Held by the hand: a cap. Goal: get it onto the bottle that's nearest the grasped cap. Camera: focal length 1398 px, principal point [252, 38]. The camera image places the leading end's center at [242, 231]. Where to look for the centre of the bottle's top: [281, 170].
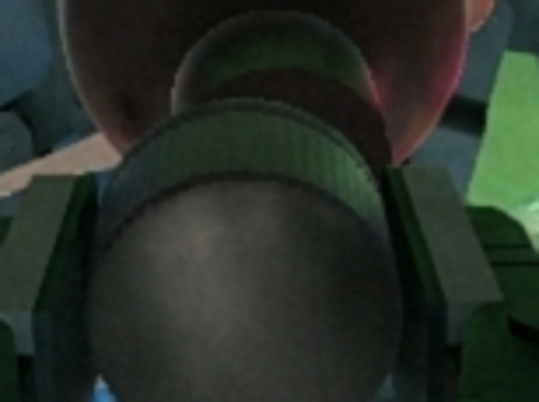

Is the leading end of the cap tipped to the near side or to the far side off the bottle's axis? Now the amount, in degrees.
far side, 5 degrees
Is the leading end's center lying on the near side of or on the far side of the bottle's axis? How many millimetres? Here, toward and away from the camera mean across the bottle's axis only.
far side, 0.2 mm
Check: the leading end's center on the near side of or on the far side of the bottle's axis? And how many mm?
far side, 0.2 mm
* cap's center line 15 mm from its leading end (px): [243, 290]
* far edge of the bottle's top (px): [287, 269]
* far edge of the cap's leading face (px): [251, 359]
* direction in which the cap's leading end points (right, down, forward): [-0.01, -0.28, 0.96]
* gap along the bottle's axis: 14.2 mm
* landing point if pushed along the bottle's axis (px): [239, 174]
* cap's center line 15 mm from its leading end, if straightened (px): [244, 301]
